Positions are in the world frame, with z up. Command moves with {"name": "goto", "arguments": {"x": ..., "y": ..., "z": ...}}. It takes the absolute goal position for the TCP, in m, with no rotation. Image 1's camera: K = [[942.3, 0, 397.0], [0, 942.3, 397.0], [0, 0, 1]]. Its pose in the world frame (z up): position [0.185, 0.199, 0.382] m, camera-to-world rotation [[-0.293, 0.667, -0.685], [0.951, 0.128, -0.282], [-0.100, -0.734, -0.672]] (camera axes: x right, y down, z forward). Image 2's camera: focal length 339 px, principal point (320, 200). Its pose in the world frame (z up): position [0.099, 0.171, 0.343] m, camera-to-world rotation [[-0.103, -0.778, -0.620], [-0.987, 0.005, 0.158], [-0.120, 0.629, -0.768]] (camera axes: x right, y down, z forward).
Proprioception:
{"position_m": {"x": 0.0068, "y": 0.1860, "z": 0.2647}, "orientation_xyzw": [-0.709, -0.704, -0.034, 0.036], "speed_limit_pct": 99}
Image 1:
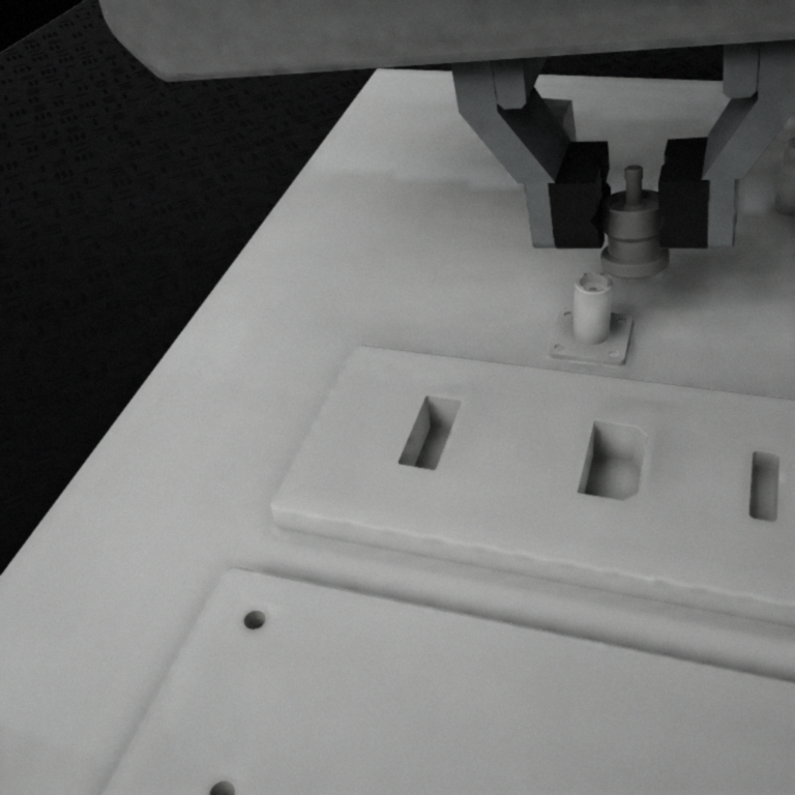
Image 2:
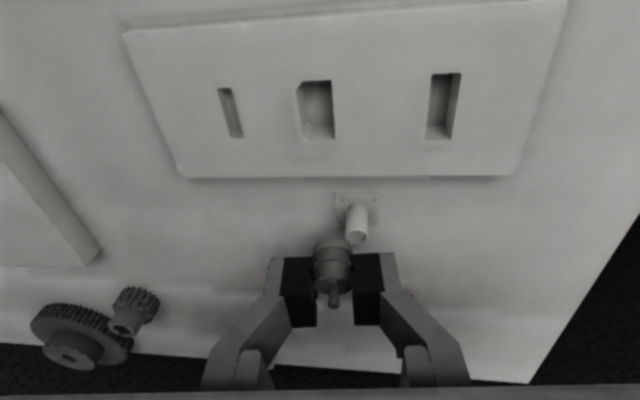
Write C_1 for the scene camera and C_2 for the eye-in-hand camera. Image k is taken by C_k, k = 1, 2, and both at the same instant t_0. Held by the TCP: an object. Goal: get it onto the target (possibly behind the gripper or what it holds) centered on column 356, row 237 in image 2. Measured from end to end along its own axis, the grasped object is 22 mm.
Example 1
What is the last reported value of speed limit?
99%

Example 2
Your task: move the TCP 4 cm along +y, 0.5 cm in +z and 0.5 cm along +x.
{"name": "goto", "arguments": {"x": 0.0118, "y": 0.2260, "z": 0.2697}}

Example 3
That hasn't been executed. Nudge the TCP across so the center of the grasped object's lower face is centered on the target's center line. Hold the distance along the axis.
{"name": "goto", "arguments": {"x": 0.0091, "y": 0.1775, "z": 0.2647}}
